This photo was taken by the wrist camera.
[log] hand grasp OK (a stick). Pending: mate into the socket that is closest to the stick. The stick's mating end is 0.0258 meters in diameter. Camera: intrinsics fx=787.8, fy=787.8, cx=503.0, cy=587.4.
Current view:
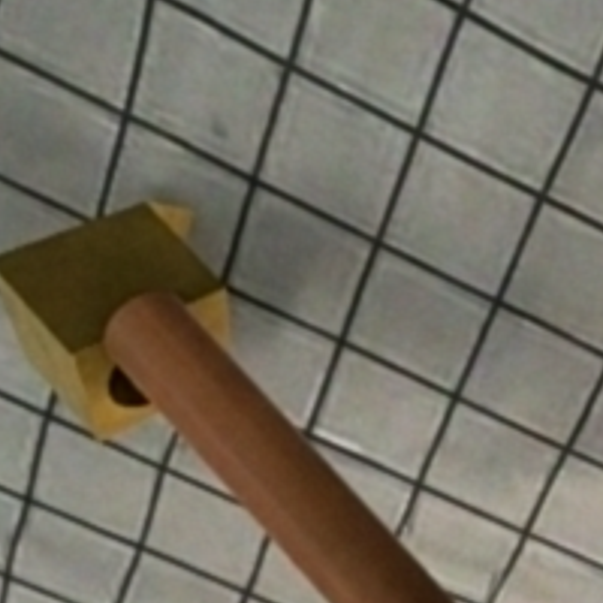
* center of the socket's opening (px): (149, 373)
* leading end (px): (144, 327)
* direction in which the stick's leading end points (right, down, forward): [-0.67, -0.72, 0.15]
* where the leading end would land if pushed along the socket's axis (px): (144, 327)
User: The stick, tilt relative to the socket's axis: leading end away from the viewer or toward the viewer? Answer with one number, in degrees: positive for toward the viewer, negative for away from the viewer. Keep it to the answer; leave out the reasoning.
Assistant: 0
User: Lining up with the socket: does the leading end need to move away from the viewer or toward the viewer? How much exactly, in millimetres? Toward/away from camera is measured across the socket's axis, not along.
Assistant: away, 18 mm
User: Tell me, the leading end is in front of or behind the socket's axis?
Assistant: in front
